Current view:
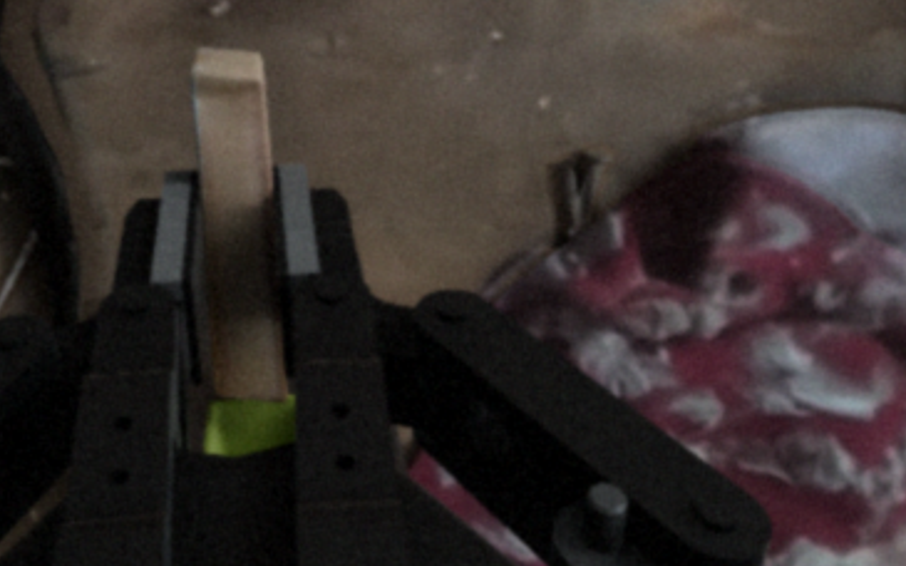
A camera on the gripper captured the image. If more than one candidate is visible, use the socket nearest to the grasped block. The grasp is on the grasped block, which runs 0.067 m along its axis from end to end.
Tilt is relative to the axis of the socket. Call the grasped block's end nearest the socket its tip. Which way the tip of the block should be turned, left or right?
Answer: It should be turned to the right.

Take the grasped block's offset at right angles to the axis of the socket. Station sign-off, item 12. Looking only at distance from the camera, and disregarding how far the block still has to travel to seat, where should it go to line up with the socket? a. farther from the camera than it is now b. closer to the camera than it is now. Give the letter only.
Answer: b
